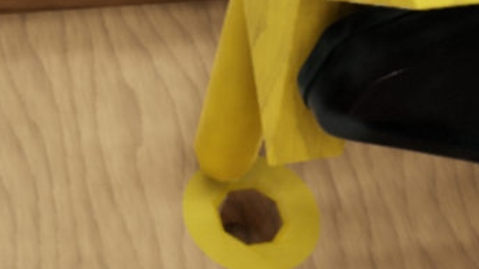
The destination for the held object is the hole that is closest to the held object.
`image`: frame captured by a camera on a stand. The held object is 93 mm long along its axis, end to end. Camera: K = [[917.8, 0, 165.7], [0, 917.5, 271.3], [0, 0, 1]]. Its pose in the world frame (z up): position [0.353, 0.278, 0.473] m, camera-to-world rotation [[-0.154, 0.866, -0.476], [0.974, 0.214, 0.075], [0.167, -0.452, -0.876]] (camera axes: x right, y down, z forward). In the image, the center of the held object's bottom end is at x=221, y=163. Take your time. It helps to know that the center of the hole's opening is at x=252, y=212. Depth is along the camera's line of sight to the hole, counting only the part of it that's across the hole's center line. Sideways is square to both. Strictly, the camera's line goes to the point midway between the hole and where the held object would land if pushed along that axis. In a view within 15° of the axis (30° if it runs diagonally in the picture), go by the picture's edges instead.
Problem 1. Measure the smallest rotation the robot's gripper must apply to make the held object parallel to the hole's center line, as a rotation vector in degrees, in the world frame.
[-3, 3, 0]
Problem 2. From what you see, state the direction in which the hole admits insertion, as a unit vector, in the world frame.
[0.00, 0.00, -1.00]
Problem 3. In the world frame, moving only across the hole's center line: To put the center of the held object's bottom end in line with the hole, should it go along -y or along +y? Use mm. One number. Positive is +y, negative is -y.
6.9
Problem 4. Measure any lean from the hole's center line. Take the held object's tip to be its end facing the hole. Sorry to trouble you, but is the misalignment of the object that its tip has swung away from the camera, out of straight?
No
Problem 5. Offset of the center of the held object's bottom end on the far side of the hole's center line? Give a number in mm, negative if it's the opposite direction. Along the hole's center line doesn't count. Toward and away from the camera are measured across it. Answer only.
4.8
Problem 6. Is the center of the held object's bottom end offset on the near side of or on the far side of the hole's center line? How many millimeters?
Far side, 4.8 mm
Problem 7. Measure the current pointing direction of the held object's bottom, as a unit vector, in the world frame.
[0.05, 0.05, -1.00]
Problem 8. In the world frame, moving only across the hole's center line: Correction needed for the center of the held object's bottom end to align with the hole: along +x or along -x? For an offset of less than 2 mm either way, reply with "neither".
+x
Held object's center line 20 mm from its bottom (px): x=245, y=82
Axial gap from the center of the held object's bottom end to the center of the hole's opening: 2.9 mm
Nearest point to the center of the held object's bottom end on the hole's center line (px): x=256, y=203
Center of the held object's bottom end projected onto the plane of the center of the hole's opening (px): x=218, y=172
